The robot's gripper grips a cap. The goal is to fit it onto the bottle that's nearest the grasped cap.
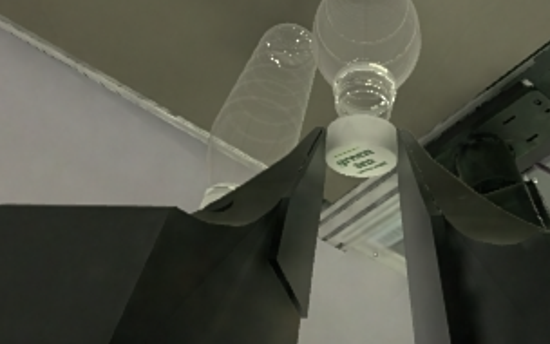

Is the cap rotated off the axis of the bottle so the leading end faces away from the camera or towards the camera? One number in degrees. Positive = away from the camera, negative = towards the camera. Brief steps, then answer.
If it were straight, the cap would be seen about 45° from end-on
It's seen about 59° from end-on
Its tail end leans 59 - 45 = 14° away from the camera, so its leading end points towards the camera
Answer: -14
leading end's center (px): (361,134)
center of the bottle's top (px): (363,111)
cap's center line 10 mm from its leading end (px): (361,156)
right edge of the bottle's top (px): (391,112)
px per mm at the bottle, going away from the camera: 1.7
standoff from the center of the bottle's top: 12.3 mm
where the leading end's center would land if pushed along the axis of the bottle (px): (362,114)
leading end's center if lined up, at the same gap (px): (363,130)
